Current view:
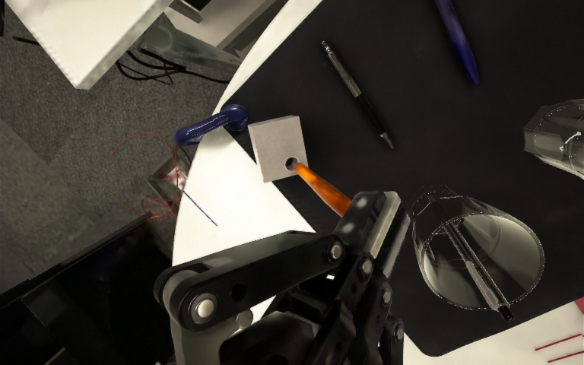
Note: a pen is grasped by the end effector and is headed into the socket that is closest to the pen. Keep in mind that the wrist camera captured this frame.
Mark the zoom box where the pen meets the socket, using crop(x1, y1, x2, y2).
crop(260, 120, 360, 220)
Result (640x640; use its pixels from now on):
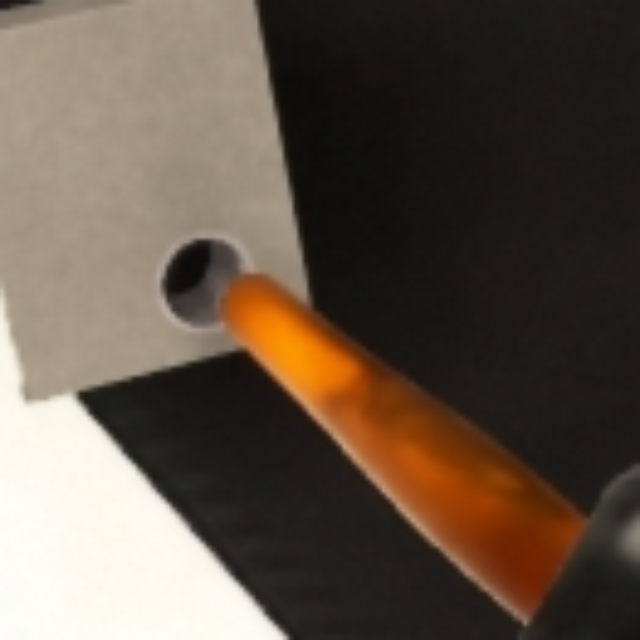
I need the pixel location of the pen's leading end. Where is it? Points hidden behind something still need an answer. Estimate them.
(217, 276)
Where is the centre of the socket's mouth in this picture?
(206, 282)
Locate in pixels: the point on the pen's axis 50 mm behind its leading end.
(332, 375)
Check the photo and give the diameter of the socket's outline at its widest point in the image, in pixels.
89 px
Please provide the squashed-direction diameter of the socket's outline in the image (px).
84 px
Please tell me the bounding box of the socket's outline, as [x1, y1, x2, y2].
[162, 239, 249, 326]
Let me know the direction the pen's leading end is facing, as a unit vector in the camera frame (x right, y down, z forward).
[-0.28, -0.31, 0.91]
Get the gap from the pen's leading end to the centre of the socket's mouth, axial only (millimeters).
3.0 mm
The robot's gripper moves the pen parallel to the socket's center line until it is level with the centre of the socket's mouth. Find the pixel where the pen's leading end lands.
(212, 272)
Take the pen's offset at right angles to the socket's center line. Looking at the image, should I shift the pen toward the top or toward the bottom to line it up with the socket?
Shift it toward the bottom of the image.
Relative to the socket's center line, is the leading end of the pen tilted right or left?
Left
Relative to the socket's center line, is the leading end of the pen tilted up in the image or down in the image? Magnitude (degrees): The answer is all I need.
Up, 4°
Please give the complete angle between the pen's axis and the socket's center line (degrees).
5°
